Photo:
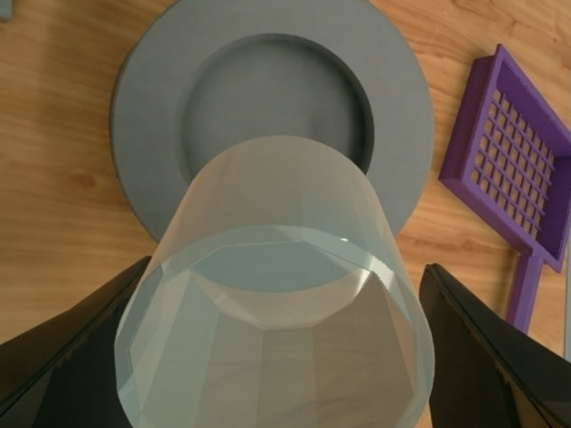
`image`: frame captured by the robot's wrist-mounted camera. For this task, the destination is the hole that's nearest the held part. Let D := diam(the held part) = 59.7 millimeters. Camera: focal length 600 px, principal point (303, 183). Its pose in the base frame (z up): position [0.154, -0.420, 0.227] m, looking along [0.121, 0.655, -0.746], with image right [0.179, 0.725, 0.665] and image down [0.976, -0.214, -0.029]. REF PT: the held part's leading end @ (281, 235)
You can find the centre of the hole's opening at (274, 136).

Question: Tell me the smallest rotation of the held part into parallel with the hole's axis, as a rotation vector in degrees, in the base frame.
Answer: [-3, -8, -7]
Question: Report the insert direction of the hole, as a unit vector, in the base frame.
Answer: [0.00, 0.65, -0.76]
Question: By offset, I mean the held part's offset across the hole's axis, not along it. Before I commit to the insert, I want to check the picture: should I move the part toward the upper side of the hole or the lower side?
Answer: Move it toward the upper side in the picture.
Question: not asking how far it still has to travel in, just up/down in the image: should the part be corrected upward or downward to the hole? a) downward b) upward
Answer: b
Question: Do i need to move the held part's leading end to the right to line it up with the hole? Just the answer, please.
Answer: no
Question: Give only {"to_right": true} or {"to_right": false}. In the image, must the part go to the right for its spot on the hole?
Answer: {"to_right": false}
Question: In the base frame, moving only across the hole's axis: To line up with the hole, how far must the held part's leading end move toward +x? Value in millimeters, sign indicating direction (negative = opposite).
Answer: -28.0
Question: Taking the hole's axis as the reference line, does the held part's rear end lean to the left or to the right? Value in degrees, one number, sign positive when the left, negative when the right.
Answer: +1.2
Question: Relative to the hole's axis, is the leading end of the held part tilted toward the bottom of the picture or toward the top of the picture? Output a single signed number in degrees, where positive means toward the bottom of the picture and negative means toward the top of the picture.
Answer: -11.4
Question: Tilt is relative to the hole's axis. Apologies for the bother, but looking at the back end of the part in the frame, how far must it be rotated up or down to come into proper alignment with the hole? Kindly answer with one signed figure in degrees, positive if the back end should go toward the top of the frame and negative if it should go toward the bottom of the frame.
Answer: +11.4°
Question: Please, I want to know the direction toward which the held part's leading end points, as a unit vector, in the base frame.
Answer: [-0.19, 0.68, -0.71]
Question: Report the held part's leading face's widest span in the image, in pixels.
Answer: 206
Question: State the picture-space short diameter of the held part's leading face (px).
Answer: 189
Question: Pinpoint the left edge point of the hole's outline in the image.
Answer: (172, 136)
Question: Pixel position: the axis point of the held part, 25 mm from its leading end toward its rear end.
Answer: (279, 274)
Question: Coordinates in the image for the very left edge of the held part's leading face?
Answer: (178, 235)
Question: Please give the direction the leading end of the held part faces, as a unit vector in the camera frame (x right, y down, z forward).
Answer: [-0.02, -0.31, 0.95]
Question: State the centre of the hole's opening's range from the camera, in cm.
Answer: 19.2 cm
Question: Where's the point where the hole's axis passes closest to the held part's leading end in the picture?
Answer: (273, 138)
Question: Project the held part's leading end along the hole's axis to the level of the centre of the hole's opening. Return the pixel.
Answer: (281, 222)
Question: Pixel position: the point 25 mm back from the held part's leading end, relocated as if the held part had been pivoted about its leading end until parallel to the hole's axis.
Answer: (281, 255)
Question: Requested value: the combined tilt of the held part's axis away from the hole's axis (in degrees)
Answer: 11.5
